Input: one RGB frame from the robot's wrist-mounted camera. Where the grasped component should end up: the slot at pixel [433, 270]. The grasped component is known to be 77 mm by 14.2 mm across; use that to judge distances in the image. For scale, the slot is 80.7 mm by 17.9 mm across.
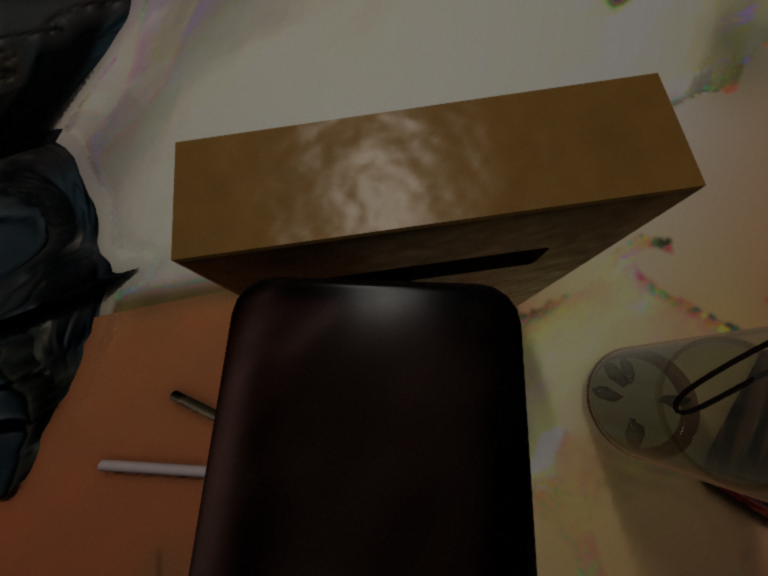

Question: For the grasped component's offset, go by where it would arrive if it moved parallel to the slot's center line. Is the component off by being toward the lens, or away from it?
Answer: Toward the lens, 29 mm.
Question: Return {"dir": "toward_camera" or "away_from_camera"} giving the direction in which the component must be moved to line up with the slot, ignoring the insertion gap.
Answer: {"dir": "away_from_camera"}
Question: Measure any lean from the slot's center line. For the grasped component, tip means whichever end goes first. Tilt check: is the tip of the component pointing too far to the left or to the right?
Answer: right
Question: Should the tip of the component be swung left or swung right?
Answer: It should be swung left.
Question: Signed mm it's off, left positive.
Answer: 19 mm
